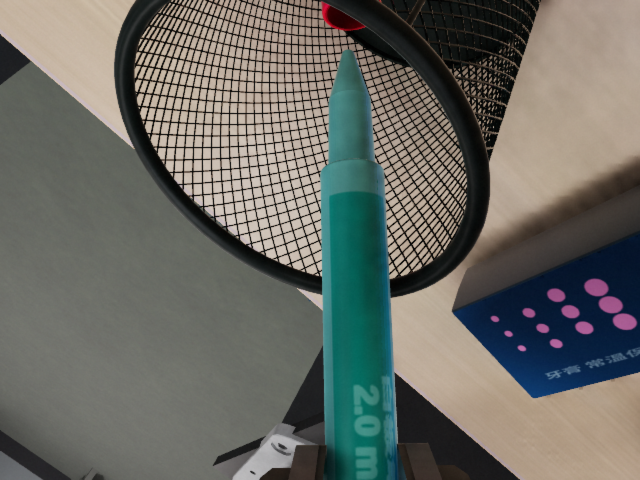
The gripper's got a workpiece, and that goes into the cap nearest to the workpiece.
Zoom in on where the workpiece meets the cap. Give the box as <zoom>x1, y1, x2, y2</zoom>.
<zoom>260, 0, 470, 210</zoom>
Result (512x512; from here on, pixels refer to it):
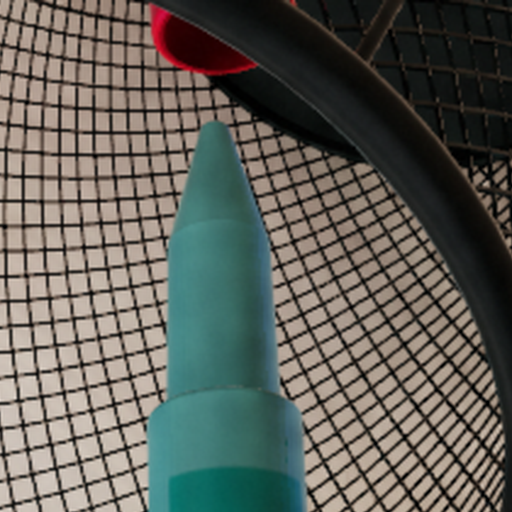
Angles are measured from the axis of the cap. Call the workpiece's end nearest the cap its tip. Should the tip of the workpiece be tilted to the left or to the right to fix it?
The tip should be tilted to the left.
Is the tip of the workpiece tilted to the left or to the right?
The tip is tilted to the right.
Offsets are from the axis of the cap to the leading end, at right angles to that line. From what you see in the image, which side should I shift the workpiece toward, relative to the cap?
The right
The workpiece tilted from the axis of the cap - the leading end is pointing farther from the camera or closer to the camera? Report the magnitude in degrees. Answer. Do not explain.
0°
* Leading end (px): (214, 126)
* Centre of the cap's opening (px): (224, 31)
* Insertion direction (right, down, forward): [-0.08, -0.94, 0.34]
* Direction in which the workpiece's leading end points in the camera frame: [-0.02, -0.95, 0.32]
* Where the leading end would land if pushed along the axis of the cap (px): (203, 33)
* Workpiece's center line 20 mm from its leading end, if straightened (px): (232, 286)
